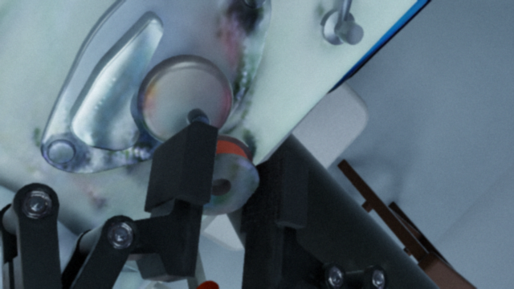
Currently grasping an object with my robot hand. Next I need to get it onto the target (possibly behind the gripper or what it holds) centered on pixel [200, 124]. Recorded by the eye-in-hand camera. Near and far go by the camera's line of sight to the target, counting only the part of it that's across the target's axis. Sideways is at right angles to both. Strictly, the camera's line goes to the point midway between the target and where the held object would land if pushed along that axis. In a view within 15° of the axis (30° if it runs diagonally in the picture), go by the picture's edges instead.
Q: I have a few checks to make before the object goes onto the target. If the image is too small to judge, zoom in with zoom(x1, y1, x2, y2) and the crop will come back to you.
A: zoom(140, 90, 290, 240)
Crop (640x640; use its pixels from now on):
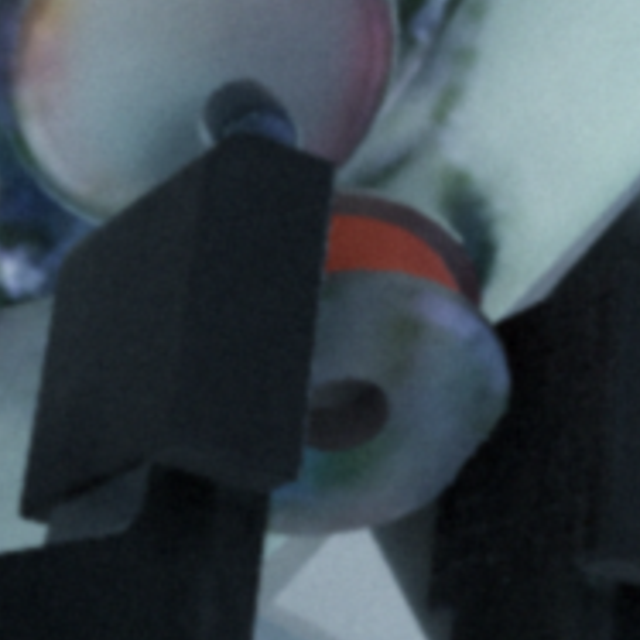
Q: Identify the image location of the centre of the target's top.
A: (258, 147)
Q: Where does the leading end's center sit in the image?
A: (313, 318)
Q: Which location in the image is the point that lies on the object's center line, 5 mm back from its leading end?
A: (326, 371)
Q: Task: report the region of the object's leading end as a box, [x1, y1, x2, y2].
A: [145, 185, 477, 438]
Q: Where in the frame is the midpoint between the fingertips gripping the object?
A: (397, 283)
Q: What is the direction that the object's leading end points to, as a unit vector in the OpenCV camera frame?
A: [-0.22, -0.63, 0.75]
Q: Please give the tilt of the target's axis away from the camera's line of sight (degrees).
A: 28.8
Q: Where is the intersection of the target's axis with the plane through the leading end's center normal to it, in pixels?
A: (279, 182)
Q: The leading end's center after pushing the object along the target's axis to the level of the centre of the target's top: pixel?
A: (291, 279)
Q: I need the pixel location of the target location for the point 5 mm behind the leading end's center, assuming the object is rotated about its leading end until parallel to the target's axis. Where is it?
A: (335, 357)
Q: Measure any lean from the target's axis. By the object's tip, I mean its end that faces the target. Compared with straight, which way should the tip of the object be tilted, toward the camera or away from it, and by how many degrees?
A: Away from the camera, 7.5°
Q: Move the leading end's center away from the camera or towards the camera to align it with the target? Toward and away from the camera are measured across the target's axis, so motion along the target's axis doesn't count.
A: towards
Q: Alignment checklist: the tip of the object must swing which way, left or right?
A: left
